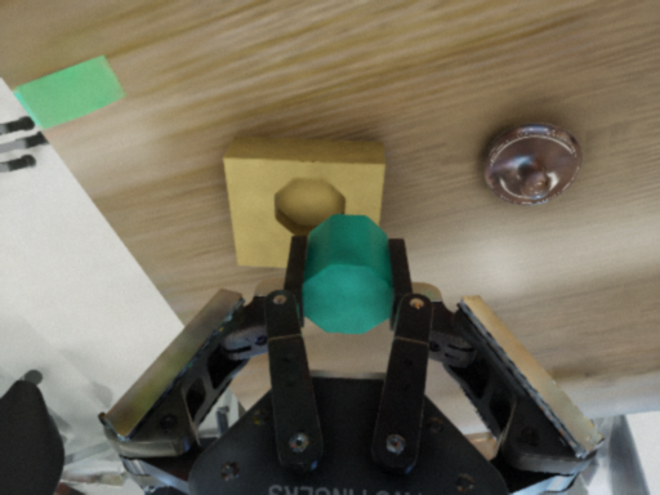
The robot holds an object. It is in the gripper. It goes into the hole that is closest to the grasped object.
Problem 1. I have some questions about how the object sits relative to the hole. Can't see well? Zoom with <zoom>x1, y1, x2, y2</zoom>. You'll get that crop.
<zoom>250, 130, 480, 360</zoom>
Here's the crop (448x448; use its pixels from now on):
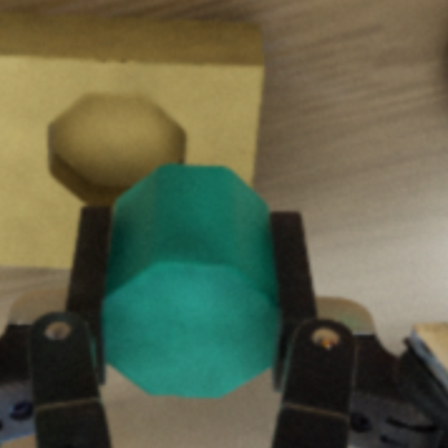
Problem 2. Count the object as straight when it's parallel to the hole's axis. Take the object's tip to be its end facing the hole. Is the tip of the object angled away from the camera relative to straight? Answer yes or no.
yes
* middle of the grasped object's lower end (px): (190, 228)
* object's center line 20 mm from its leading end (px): (189, 277)
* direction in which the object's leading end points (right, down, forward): [0.04, -0.56, 0.83]
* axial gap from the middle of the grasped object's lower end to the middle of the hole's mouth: 34 mm
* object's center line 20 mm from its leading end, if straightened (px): (188, 280)
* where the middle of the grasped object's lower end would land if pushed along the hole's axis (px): (193, 156)
